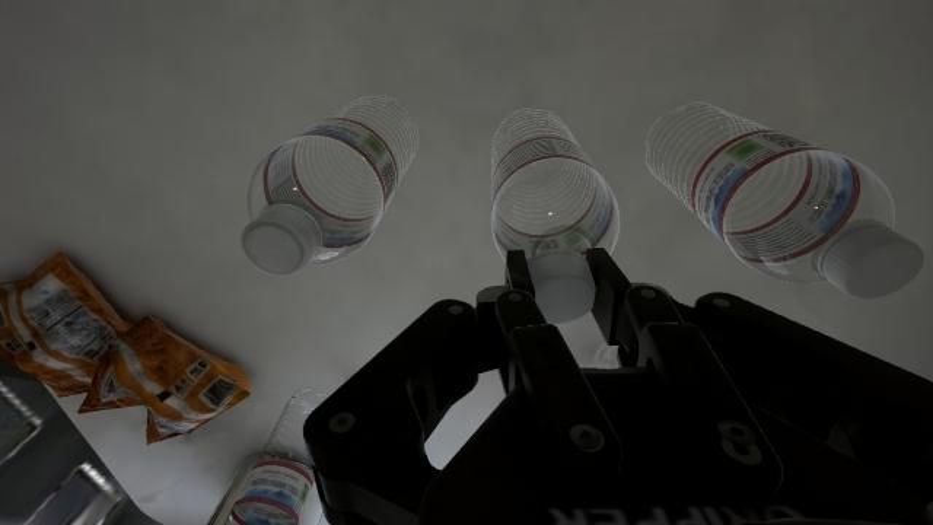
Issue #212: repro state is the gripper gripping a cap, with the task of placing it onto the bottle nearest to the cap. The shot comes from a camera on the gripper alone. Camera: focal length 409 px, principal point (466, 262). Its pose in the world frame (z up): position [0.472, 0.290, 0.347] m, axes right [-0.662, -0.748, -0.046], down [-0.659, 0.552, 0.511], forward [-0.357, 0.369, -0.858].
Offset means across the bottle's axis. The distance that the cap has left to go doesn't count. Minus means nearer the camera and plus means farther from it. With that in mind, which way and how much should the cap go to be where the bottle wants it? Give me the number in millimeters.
+3 mm
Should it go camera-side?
No.
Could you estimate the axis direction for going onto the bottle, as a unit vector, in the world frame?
[0.00, 0.00, -1.00]
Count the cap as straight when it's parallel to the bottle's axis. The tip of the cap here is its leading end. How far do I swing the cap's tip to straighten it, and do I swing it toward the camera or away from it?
10°, away from the camera
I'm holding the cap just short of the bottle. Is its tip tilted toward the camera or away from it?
Toward the camera.
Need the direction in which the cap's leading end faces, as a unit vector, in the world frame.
[0.15, -0.07, -0.99]
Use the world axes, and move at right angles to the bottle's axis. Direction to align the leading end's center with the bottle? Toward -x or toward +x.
-x
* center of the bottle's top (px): (563, 256)
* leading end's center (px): (554, 275)
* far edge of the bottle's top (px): (571, 283)
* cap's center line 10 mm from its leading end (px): (558, 292)
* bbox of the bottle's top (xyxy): [529, 226, 598, 284]
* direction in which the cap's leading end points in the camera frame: [0.00, -0.64, 0.77]
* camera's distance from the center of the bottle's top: 18.5 cm
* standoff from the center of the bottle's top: 16 mm
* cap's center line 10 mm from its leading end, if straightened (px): (557, 289)
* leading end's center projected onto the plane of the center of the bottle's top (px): (548, 255)
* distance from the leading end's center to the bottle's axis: 7 mm
